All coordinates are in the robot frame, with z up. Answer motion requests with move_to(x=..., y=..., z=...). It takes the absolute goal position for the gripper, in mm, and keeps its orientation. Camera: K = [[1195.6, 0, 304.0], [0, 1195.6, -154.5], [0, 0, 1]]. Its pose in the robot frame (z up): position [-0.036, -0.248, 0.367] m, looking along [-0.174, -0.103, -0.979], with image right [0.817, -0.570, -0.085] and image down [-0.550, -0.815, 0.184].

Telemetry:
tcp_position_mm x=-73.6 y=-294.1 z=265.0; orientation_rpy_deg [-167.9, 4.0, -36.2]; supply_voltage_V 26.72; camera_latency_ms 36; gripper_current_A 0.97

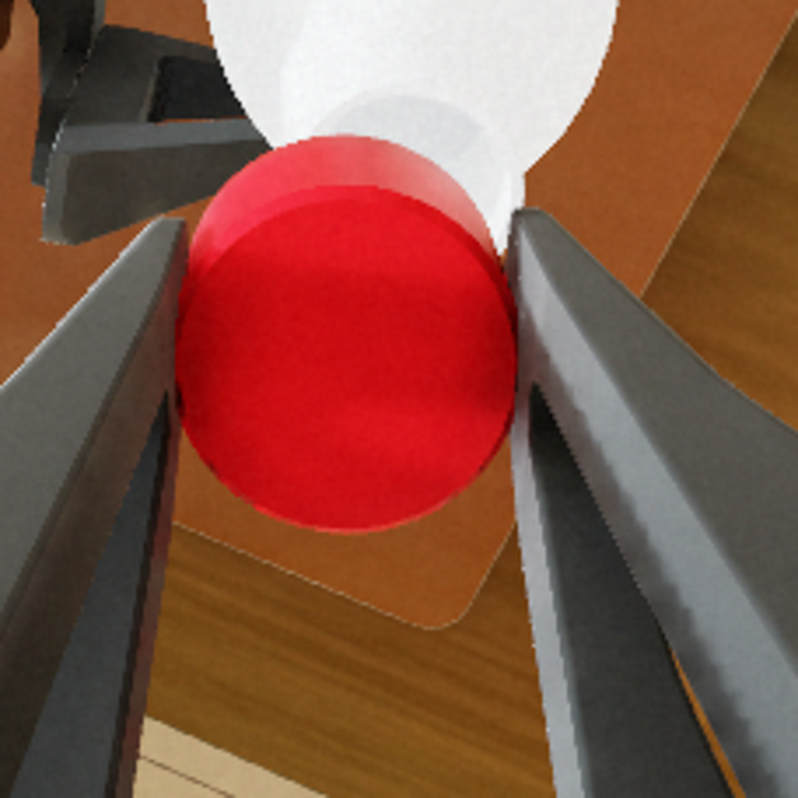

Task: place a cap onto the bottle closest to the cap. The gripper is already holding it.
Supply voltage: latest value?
26.72 V

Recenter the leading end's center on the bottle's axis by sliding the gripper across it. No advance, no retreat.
move_to(x=-66.3, y=-294.7, z=265.0)

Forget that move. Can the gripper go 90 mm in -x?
move_to(x=-163.6, y=-294.1, z=265.0)
